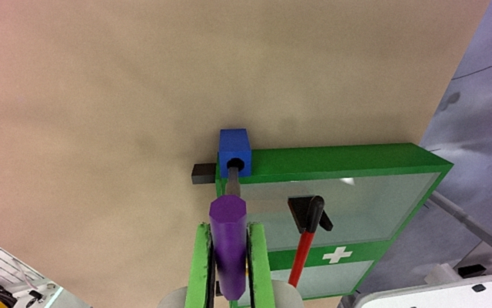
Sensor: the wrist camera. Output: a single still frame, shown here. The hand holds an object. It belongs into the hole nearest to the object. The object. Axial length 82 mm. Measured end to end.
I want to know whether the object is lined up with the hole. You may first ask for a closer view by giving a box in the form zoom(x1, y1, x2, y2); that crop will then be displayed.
zoom(190, 130, 290, 230)
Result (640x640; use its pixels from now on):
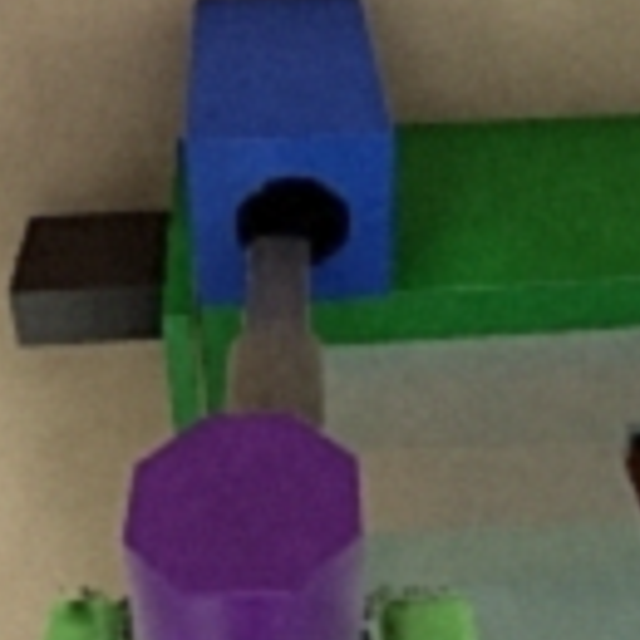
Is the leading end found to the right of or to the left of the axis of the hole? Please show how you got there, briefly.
Leading end at [279, 251], hole at [292, 224]
Gap along the axis ≈ 2.4 mm
Pushed straight in, it lands at [279, 241]
Its miss has a component of 14.6 px to the left
Scale that way ≈ 7.18 px/mm
Offset = 14.6 / 7.18 = 2.0 mm
Answer: Left
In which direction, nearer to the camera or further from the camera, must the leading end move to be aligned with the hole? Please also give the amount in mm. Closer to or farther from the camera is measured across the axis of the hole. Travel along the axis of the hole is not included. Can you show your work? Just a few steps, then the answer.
Leading end at [279, 251], hole at [292, 224]
Gap along the axis ≈ 2.4 mm
Pushed straight in, it lands at [279, 241]
Its miss has a component of 15.6 px further from the camera
Scale that way ≈ 5.83 px/mm
Offset = 15.6 / 5.83 = 2.7 mm
Answer: 2.7 mm nearer
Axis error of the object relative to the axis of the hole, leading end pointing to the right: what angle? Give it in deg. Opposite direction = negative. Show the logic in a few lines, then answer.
Leading end at [279, 251]
50 mm back along its center line: [271, 547]
If it were straight, that would be at [297, 551]
The difference has a component of 25.8 px to the left
At about 10.12 px/mm, that's 25.8 / 10.12 = 2.5 mm
Its back end leans asin(2.5 / 50) = 3° that way, so its leading end points to the right
Answer: 3
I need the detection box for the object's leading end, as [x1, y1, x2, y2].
[253, 230, 305, 272]
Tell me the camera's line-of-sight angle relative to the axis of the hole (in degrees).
35
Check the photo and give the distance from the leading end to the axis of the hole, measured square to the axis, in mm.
3.4
